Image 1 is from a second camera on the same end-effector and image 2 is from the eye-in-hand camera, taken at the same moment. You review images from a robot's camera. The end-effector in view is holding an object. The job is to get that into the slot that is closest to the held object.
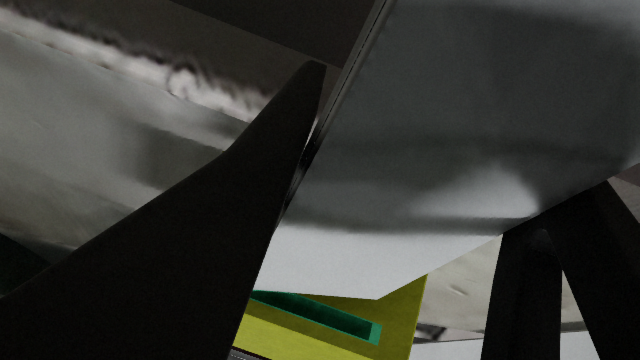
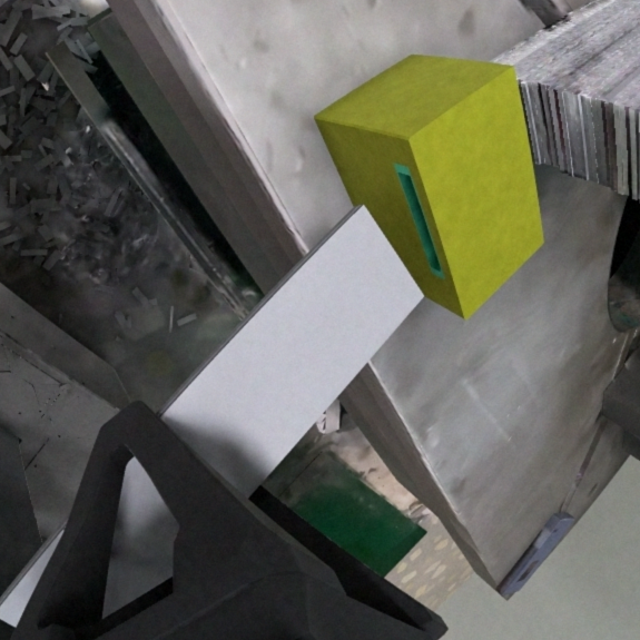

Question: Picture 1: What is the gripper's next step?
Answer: Tilt the object's back end 4° right and 5° up in the image, pivoting on its leading end. Turn it 15° clockwise, as seen from its back end. Shift the object 0.22 cm right and 0.37 cm down in the image. Then push it straight in.
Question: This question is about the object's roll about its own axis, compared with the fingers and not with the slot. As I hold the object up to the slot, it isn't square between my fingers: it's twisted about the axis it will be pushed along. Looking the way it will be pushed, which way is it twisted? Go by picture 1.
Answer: Counterclockwise
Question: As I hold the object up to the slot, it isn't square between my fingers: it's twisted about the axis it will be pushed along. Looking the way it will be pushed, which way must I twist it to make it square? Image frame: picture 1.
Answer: Clockwise
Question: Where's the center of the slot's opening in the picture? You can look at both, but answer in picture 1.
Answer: (309, 309)
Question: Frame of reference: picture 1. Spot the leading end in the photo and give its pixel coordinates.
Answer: (312, 286)
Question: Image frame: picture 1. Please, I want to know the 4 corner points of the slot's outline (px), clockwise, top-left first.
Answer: (250, 278), (372, 323), (368, 340), (244, 295)
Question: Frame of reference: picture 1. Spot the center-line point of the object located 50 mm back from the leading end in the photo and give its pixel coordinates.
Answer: (356, 247)
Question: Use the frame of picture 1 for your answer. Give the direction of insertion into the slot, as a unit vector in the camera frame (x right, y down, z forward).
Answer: [-0.26, 0.38, 0.89]
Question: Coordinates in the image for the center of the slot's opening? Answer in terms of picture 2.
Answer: (421, 225)
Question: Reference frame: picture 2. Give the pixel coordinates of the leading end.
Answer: (391, 252)
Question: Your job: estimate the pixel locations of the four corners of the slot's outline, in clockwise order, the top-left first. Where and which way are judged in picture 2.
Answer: (397, 171), (410, 175), (442, 272), (430, 266)
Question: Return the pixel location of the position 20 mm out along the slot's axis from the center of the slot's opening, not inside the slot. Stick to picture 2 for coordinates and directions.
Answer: (372, 266)
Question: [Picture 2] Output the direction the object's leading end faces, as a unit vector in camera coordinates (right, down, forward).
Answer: [0.64, -0.72, 0.26]
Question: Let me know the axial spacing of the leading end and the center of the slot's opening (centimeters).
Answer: 1.12 cm
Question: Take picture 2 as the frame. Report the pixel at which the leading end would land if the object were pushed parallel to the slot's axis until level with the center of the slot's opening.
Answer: (417, 230)
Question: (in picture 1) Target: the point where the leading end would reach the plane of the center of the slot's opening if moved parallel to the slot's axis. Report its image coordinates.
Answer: (302, 296)
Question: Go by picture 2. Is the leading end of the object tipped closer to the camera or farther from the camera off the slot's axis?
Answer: farther
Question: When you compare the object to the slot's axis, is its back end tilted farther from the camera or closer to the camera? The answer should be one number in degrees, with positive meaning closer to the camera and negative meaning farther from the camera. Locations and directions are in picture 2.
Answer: 3
